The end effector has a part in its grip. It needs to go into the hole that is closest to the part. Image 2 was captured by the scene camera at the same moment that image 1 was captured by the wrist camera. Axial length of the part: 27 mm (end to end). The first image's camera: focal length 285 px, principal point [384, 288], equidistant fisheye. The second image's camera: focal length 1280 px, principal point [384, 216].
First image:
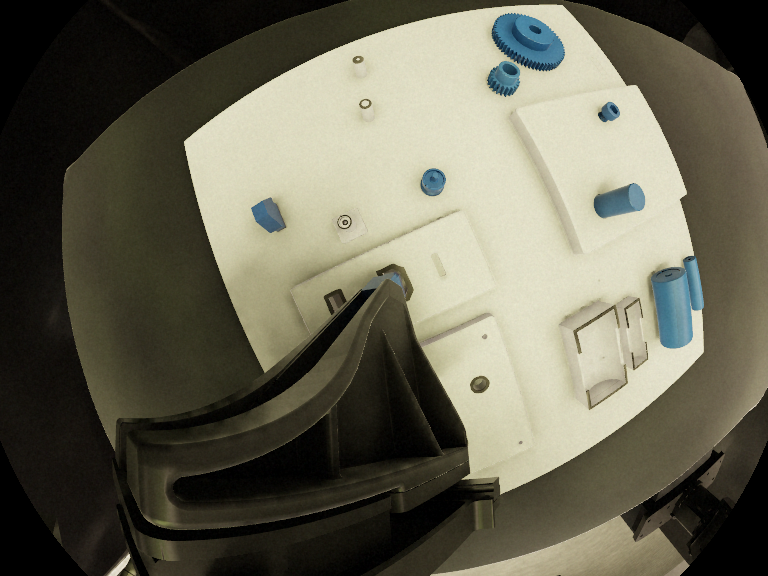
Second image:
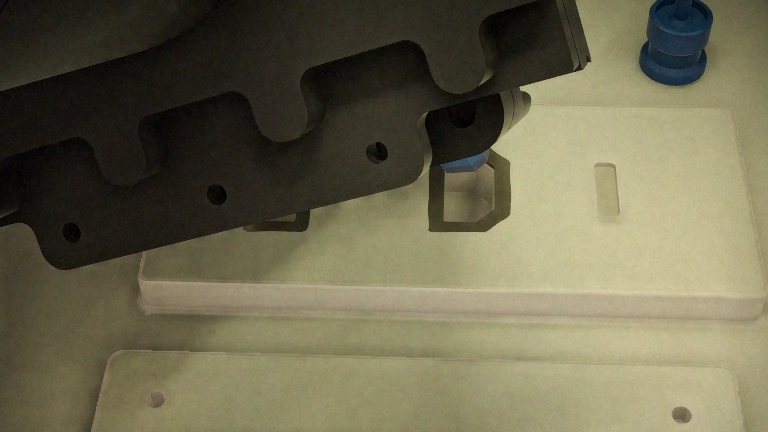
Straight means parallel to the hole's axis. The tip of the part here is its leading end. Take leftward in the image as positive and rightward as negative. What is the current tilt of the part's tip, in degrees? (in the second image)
-21.9°
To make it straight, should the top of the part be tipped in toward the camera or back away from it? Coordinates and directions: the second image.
It should be tipped 12.5 degrees back away from the camera.
